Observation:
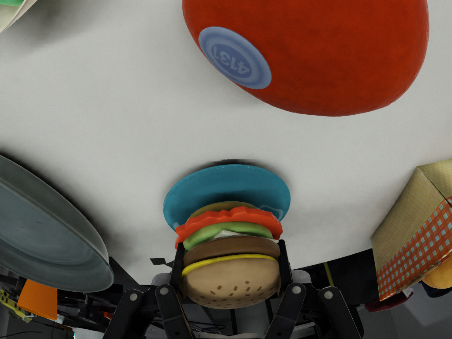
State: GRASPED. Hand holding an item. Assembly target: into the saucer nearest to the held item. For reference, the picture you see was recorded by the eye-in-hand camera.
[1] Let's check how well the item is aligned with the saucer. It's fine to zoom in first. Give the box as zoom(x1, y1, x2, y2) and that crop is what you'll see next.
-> zoom(120, 109, 350, 339)
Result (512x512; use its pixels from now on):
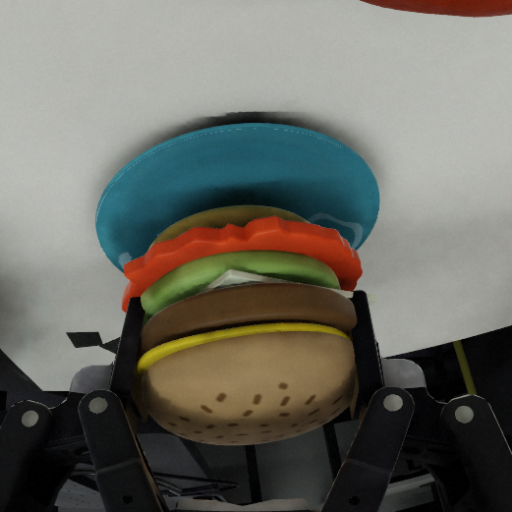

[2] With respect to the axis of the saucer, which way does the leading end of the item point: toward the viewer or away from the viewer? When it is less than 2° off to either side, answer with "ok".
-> ok

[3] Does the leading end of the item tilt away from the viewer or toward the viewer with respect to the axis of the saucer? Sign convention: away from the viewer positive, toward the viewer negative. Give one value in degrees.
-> -0.8

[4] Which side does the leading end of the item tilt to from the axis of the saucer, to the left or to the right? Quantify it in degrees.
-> 0.2° right

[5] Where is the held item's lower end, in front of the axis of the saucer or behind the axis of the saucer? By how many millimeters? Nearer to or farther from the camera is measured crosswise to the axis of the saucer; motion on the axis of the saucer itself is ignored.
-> 7.7 mm behind

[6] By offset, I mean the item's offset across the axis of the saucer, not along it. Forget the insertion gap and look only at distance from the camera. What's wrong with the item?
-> Too far from the camera.

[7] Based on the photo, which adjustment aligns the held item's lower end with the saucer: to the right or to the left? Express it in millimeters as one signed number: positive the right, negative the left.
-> +4.2

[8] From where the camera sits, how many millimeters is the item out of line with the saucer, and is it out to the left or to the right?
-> 4.2 mm, to the left

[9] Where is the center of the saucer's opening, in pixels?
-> (243, 231)

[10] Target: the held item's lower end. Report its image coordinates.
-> (233, 253)

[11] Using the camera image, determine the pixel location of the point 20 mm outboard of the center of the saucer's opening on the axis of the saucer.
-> (250, 281)

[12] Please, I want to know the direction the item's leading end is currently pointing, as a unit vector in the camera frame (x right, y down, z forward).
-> [-0.10, -0.69, 0.72]

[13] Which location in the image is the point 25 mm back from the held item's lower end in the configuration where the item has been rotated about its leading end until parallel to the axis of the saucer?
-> (242, 316)

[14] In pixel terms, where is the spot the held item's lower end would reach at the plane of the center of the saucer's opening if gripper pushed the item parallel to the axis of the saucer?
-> (233, 245)
